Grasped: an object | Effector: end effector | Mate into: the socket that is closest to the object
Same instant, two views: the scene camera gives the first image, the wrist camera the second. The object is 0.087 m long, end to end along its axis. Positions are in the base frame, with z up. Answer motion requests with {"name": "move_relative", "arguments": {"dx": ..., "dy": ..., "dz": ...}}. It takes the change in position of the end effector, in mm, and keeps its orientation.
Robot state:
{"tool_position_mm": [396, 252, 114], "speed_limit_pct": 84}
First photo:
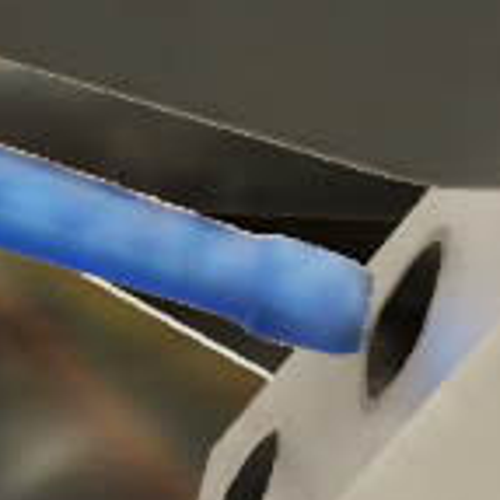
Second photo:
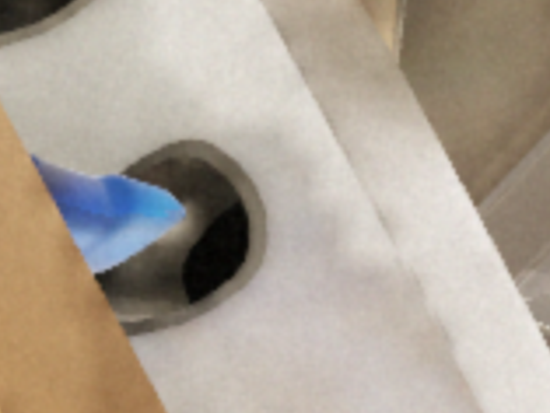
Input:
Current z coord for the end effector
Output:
114 mm
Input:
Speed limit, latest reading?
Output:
84%
